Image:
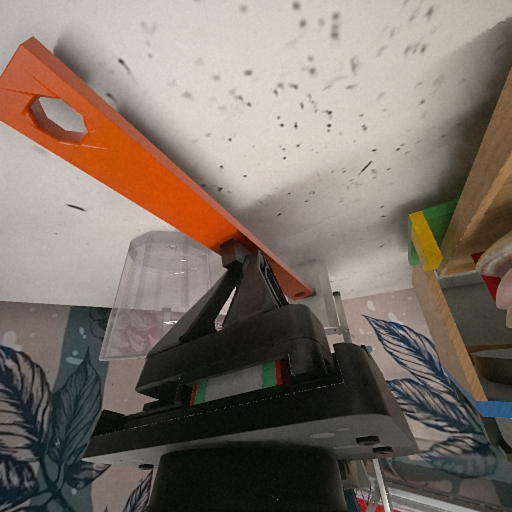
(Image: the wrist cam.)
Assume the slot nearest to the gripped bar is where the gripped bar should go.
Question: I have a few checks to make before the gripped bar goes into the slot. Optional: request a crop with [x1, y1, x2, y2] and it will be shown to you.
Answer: [230, 240, 330, 340]
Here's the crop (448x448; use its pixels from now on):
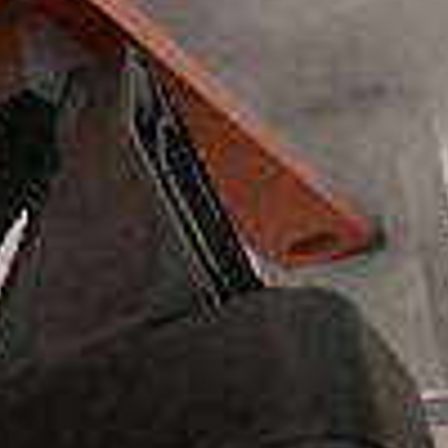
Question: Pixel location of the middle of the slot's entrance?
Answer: (340, 241)
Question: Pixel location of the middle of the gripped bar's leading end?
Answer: (325, 242)
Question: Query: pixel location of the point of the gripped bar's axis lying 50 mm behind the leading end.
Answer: (249, 186)
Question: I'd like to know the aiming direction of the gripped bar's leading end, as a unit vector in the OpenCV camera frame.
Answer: [0.50, 0.39, 0.77]
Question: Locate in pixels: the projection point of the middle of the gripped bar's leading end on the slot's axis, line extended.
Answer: (322, 236)
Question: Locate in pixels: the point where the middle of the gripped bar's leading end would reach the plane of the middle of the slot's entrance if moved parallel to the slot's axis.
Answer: (342, 247)
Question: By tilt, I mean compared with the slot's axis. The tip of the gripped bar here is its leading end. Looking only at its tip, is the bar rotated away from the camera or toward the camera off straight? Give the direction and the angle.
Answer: Away from the camera, 6°
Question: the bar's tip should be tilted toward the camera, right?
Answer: yes
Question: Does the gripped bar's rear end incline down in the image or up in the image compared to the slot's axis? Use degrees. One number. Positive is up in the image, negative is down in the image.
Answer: +9
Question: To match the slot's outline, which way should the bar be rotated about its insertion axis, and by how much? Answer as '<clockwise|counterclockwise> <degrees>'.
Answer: clockwise 12
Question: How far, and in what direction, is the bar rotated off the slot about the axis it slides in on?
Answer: 12 degrees counterclockwise
